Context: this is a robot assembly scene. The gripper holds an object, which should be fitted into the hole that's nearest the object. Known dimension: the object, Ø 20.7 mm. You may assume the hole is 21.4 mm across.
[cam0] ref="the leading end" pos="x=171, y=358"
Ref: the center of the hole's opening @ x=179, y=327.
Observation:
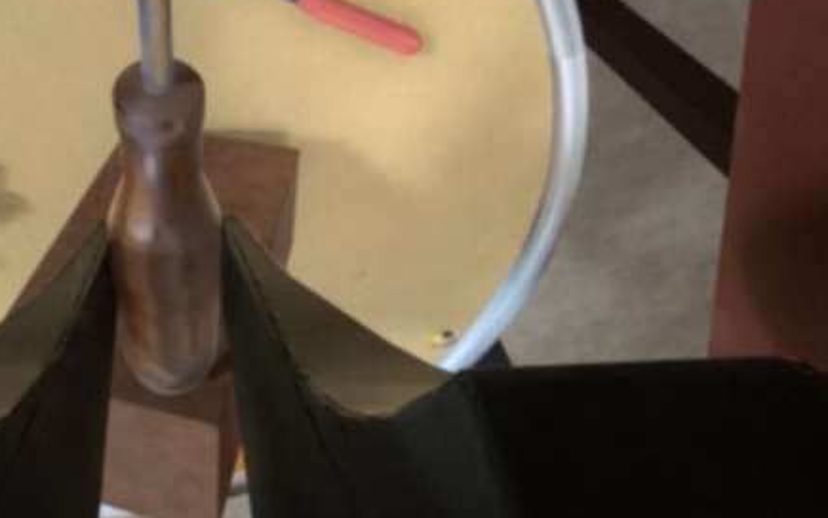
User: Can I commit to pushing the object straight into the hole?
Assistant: No. Tilt the object's rear end 11° away from the viewer, pivoting on its leading end. Move the object 2.1 mm to the right and 12.7 mm away from the viewer. Then push it straight in.
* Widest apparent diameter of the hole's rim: 88 px
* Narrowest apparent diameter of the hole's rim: 70 px
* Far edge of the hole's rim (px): x=178, y=294
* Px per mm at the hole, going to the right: 4.1
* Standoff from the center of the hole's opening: 4.9 mm
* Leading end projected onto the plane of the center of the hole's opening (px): x=171, y=372
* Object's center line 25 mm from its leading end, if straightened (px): x=168, y=278
